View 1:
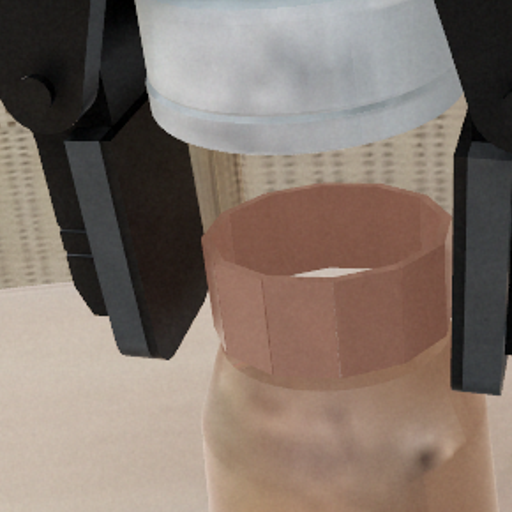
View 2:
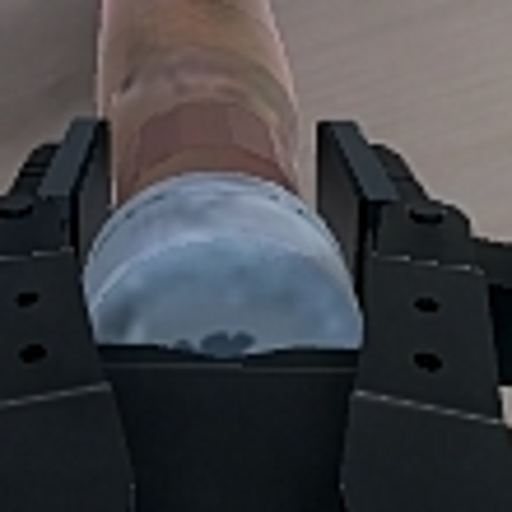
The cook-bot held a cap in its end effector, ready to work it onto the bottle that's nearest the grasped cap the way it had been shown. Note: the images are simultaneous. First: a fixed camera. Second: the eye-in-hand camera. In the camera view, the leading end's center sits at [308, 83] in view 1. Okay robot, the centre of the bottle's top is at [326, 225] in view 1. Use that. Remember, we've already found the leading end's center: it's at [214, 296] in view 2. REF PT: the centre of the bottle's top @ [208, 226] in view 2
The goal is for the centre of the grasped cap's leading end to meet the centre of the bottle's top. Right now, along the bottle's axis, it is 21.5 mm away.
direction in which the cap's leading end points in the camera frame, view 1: [0.09, 0.78, 0.62]
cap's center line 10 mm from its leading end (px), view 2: [217, 338]
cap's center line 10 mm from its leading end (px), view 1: [300, 10]
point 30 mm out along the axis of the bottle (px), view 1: [311, 13]
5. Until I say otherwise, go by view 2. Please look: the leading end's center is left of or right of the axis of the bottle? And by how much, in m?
right, 0.0002 m
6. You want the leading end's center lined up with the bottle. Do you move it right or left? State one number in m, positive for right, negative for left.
-0.0002
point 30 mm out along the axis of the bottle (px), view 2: [217, 357]
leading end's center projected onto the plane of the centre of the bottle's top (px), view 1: [320, 234]
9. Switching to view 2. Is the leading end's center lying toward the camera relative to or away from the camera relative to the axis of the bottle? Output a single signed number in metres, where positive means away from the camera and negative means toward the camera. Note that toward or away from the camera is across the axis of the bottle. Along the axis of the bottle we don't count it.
-0.0032
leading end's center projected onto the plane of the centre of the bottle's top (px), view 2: [209, 211]
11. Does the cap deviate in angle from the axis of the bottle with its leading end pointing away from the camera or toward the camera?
away
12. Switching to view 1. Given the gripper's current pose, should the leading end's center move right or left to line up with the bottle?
right
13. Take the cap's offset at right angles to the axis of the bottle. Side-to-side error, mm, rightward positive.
-1.0 mm
